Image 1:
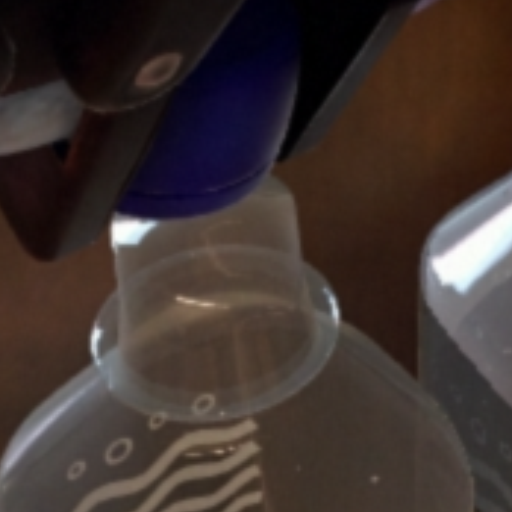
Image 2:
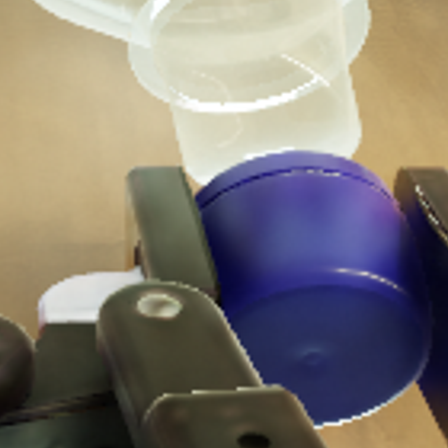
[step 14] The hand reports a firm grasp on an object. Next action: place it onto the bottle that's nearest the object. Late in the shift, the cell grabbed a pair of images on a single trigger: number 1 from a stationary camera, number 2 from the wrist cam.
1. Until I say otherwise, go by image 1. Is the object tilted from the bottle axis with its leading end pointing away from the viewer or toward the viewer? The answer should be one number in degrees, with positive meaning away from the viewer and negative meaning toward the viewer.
10

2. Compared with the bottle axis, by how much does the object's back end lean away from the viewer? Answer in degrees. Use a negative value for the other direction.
-10

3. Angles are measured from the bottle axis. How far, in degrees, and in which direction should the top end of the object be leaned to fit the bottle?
10° to the left

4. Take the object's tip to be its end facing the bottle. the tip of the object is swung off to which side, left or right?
left

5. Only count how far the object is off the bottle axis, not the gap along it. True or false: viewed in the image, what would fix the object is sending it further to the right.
True

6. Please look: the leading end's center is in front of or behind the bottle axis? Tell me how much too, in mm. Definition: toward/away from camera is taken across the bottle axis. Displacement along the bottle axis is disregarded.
4.6 mm behind

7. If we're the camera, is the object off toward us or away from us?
away from us

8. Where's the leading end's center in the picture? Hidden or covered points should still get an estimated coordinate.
(161, 142)

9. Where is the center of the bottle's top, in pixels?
(205, 214)

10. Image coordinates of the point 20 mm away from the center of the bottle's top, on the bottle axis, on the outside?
(189, 77)

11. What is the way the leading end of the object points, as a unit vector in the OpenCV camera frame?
[-0.23, 0.78, 0.58]

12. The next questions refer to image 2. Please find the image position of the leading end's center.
(286, 229)

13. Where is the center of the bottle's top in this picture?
(271, 147)

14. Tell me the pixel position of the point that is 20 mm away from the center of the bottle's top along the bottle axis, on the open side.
(300, 282)

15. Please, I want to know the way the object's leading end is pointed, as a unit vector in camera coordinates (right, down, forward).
[0.00, -0.64, 0.77]

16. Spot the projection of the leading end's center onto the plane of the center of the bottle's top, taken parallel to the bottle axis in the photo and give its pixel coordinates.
(274, 173)

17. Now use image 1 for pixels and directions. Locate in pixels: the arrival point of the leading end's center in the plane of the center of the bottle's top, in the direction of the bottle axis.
(169, 198)
